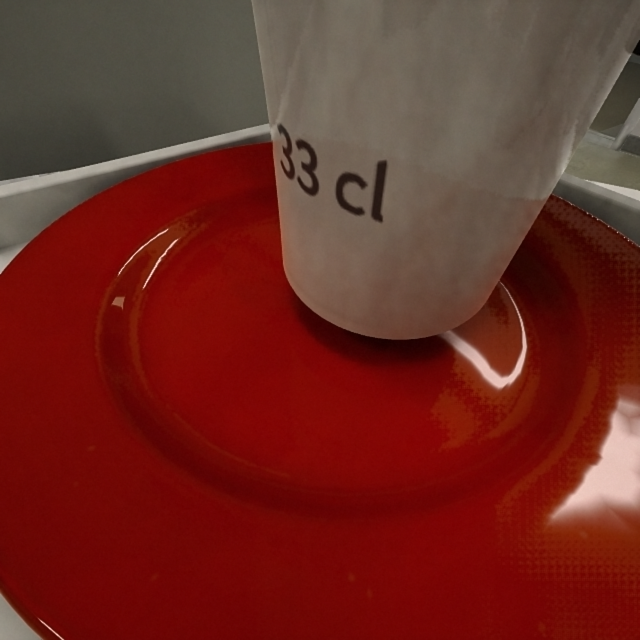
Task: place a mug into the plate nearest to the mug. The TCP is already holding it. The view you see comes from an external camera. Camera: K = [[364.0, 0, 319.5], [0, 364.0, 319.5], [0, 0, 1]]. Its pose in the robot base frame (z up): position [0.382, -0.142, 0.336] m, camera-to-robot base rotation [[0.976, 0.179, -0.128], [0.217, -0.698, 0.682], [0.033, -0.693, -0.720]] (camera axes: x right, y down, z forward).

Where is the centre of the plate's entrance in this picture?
(324, 254)

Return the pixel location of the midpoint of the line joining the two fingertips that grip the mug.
(614, 46)

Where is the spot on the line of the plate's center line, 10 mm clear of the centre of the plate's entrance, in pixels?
(325, 233)

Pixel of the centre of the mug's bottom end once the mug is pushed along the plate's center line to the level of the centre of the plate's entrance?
(384, 266)

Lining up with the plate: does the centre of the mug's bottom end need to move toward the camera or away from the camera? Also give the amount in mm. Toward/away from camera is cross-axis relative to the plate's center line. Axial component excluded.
Away, 4 mm

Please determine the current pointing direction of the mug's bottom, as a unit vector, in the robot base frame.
[0.01, 0.13, -0.99]

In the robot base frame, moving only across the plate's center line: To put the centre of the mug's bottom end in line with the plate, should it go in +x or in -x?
-x

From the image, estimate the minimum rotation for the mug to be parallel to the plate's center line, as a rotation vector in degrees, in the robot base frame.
[-7, 1, 0]

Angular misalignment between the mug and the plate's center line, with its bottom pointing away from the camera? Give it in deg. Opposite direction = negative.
+7

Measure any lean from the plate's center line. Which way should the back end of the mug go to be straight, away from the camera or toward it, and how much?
Away from the camera, 7 degrees.

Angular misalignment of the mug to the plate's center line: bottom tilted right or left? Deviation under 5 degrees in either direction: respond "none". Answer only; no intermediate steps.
none

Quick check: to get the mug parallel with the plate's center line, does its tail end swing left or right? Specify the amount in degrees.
Right, 1 degree
